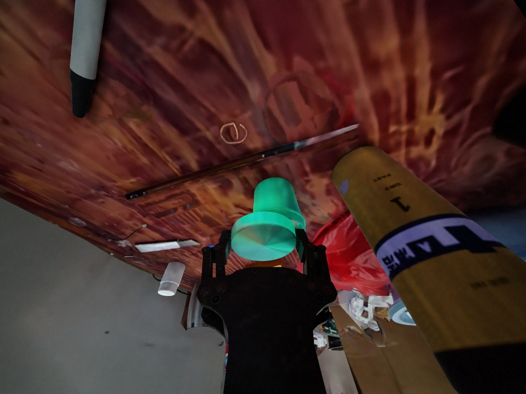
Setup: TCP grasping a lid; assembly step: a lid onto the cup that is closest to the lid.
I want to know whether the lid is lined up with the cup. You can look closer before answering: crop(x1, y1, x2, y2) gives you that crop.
crop(240, 140, 380, 280)
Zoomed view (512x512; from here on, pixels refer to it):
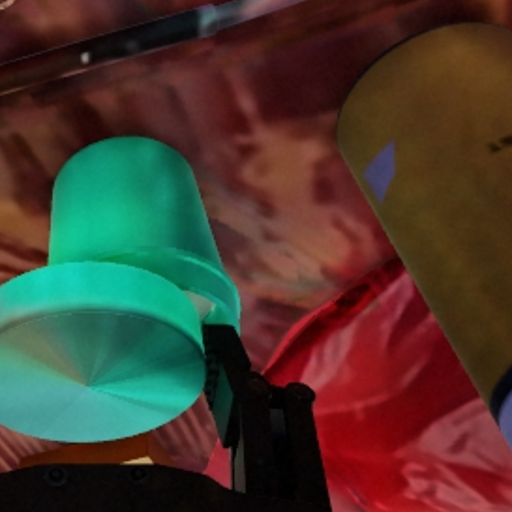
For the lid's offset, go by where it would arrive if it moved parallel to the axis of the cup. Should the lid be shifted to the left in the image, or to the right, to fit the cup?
It should be shifted to the right.
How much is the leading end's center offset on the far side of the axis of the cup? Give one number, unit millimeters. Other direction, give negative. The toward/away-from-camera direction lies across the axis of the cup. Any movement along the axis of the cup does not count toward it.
-10
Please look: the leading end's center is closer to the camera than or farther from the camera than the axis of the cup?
closer
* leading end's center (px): (85, 339)
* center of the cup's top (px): (141, 345)
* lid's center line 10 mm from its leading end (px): (86, 369)
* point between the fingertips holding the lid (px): (85, 342)
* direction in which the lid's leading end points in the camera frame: [-0.03, -0.67, 0.74]
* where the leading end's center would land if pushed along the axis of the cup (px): (85, 329)
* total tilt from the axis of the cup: 1°
